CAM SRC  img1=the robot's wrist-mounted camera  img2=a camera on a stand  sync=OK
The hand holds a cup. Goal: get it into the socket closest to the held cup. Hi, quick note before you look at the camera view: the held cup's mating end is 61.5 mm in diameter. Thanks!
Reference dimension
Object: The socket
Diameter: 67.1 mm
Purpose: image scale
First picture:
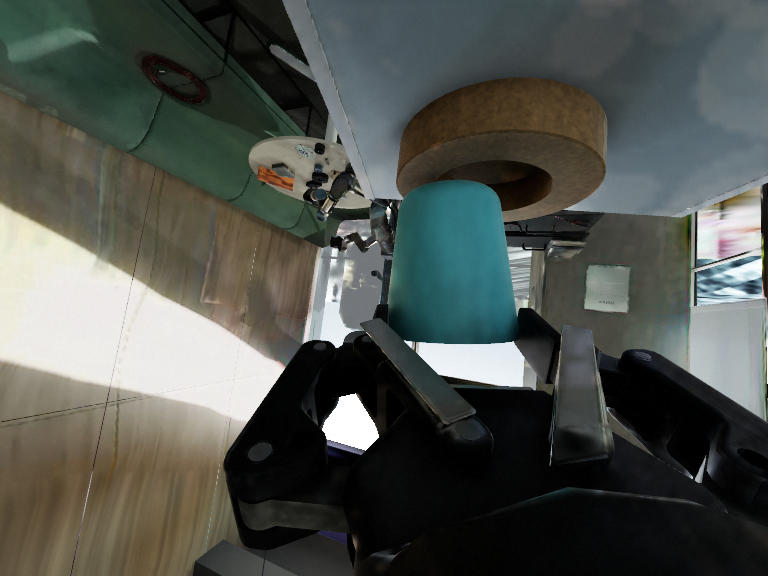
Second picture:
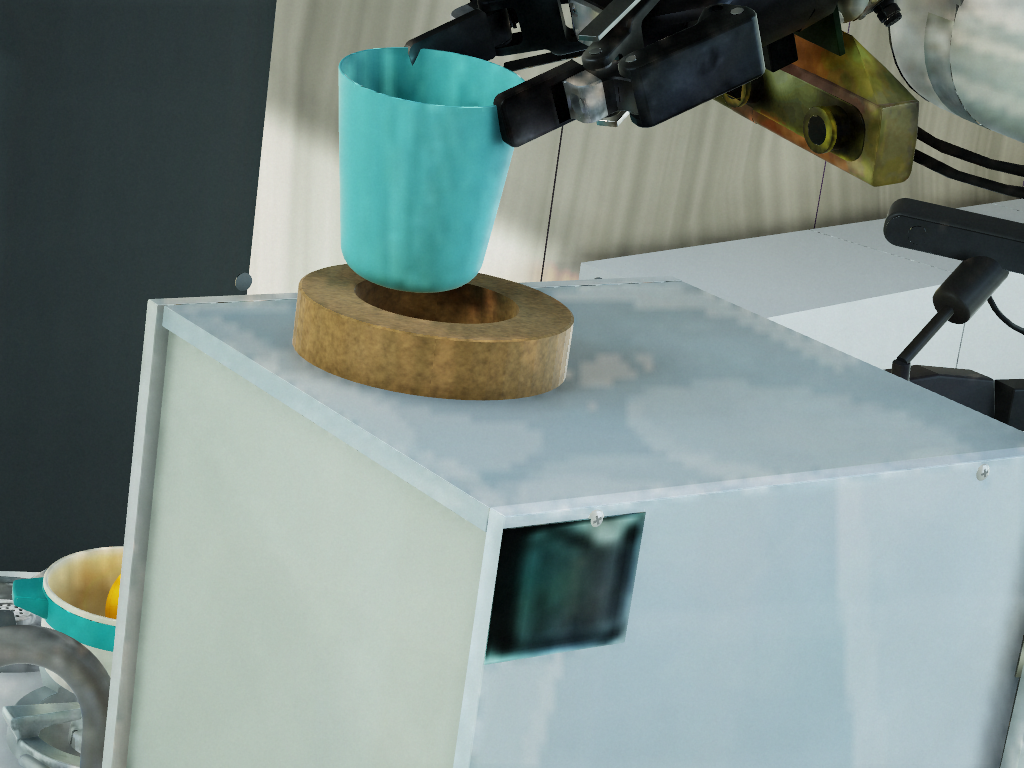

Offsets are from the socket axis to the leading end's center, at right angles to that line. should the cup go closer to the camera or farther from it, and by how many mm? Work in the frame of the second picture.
closer to the camera, 20.6 mm
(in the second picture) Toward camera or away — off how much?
20.6 mm away from the camera.
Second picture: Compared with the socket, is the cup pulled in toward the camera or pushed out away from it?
Pushed out
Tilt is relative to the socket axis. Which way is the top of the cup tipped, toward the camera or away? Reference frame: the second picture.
toward
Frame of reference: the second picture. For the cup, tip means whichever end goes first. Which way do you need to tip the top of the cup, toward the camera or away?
away
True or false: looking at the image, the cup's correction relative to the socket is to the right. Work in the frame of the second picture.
True
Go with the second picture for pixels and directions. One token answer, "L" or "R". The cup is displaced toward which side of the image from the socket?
L
